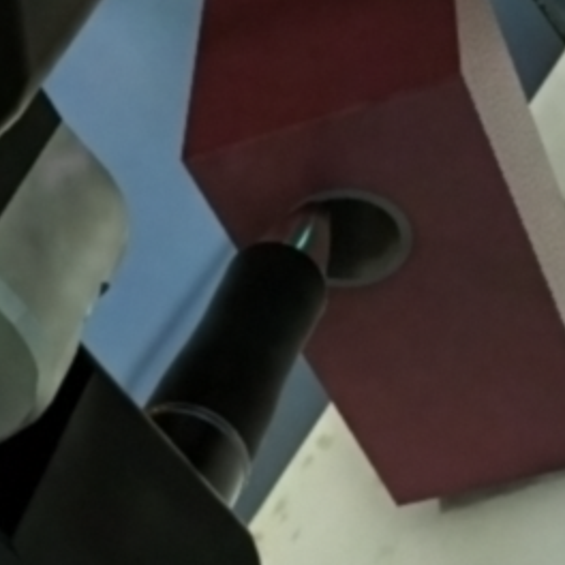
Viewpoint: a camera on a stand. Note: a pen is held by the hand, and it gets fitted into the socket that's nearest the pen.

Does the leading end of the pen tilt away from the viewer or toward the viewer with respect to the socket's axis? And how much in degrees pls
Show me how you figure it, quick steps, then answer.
Leading end at (316, 211)
30 mm back along its center line: (252, 335)
If it were straight, that would be at (309, 405)
The difference has a component of 54.8 px toward the viewer
At about 6.43 px/mm, that's 54.8 / 6.43 = 8.5 mm
Its rear end leans asin(8.5 / 30) = 16° that way, so its leading end points away from the viewer
Answer: away, 16 degrees

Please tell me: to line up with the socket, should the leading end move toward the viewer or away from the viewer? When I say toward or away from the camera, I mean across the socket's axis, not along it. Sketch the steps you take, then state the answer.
Leading end at (316, 211), socket at (345, 239)
Gap along the axis ≈ 0.5 mm
Pushed straight in, it lands at (316, 209)
Its miss has a component of 30.2 px toward the viewer
Scale that way ≈ 6.08 px/mm
Offset = 30.2 / 6.08 = 5.0 mm
Answer: away

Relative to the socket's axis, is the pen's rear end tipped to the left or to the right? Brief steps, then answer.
Leading end at (316, 211)
30 mm back along its center line: (252, 335)
If it were straight, that would be at (309, 405)
The difference has a component of 57.8 px to the left
At about 9.77 px/mm, that's 57.8 / 9.77 = 5.9 mm
Its rear end leans asin(5.9 / 30) = 11° that way, so its leading end points to the right
Answer: left

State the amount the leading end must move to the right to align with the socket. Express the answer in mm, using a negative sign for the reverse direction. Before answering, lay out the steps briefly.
Leading end at (316, 211), socket at (345, 239)
Gap along the axis ≈ 0.5 mm
Pushed straight in, it lands at (316, 209)
Its miss has a component of 29.1 px to the left
Scale that way ≈ 8.26 px/mm
Offset = 29.1 / 8.26 = 3.5 mm
Answer: +3.5

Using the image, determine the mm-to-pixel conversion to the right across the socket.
8.2

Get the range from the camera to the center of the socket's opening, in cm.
16.6 cm

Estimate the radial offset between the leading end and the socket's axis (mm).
6.1 mm

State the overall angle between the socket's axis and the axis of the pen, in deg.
20 degrees
